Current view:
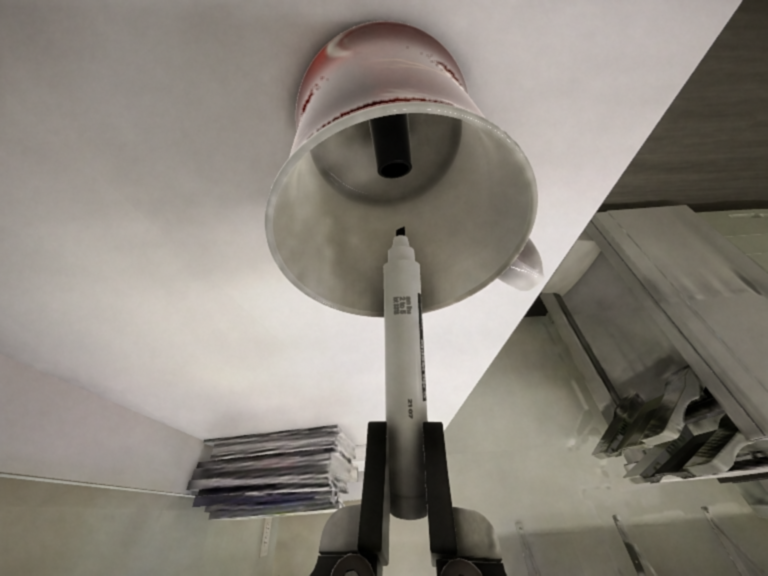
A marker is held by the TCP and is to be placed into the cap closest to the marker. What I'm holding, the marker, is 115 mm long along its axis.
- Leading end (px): (401, 227)
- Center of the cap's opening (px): (394, 169)
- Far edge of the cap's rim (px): (395, 176)
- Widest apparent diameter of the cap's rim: 28 px
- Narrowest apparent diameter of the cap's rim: 14 px
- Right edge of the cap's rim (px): (408, 167)
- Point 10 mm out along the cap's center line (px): (397, 189)
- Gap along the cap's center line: 27.1 mm
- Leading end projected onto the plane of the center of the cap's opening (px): (395, 174)
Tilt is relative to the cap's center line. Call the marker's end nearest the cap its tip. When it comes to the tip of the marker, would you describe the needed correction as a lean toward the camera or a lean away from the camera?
Toward
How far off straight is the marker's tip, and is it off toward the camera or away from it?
9°, away from the camera
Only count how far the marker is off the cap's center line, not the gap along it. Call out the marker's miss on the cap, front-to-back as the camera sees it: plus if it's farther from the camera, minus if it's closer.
+3.9 mm
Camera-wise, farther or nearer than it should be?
Farther
